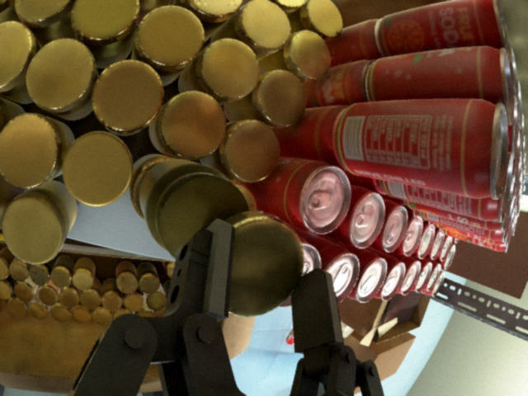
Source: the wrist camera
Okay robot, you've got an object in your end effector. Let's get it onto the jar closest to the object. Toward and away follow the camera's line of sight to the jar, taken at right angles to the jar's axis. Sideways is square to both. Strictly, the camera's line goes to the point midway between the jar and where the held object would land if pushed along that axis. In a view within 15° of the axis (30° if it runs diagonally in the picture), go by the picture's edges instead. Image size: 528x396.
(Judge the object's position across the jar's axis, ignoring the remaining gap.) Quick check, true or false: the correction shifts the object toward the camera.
True
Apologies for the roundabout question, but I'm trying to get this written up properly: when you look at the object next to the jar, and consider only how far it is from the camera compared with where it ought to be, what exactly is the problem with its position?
It's too far from the camera
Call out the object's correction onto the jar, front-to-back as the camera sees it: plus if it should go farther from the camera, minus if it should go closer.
-27.0 mm
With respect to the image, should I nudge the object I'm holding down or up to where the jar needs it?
up
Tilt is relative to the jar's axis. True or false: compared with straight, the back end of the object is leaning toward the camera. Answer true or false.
true
